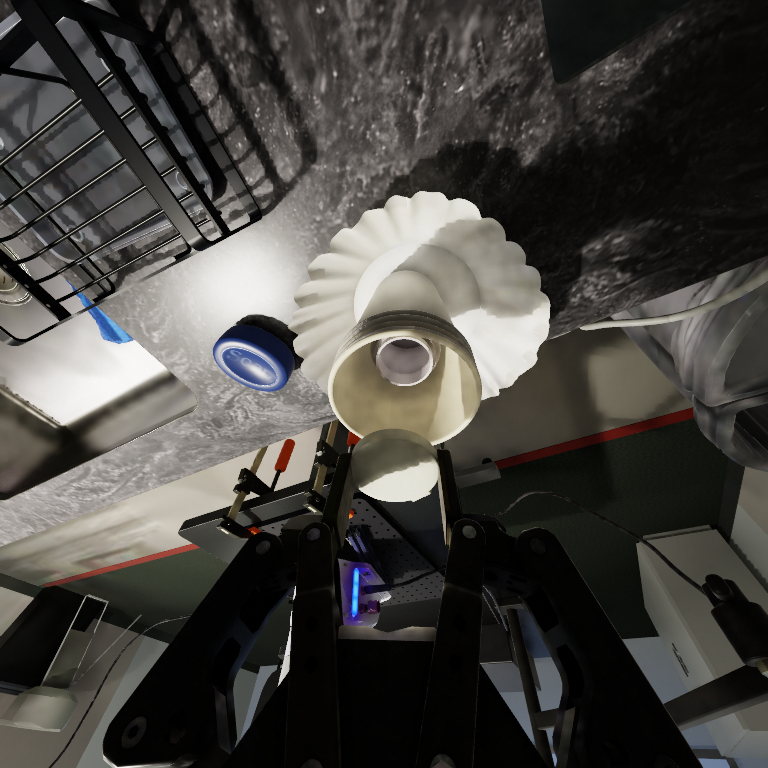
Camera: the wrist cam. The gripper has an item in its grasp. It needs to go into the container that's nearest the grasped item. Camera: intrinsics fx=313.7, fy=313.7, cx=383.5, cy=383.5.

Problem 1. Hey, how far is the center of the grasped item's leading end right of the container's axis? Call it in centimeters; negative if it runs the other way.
-0.4
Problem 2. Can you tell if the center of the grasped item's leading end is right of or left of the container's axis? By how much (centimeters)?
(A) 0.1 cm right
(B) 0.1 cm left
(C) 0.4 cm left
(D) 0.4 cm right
C
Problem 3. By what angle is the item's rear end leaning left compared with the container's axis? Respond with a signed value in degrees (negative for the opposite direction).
0
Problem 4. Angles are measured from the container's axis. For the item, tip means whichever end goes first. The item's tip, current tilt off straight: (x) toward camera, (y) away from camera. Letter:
y
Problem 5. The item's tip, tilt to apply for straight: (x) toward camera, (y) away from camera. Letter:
x
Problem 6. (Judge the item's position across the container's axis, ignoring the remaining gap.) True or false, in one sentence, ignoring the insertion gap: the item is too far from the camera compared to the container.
True, it is too far from the camera.
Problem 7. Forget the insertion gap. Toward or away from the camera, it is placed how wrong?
Too far away from the camera
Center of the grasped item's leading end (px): (394, 461)
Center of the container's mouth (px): (403, 398)
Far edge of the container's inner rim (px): (402, 446)
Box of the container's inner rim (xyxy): [332, 336, 475, 446]
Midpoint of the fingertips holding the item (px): (394, 461)
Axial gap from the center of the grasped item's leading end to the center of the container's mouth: 3.4 cm
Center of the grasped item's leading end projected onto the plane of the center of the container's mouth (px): (395, 414)
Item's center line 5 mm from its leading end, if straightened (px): (394, 469)
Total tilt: 6 deg
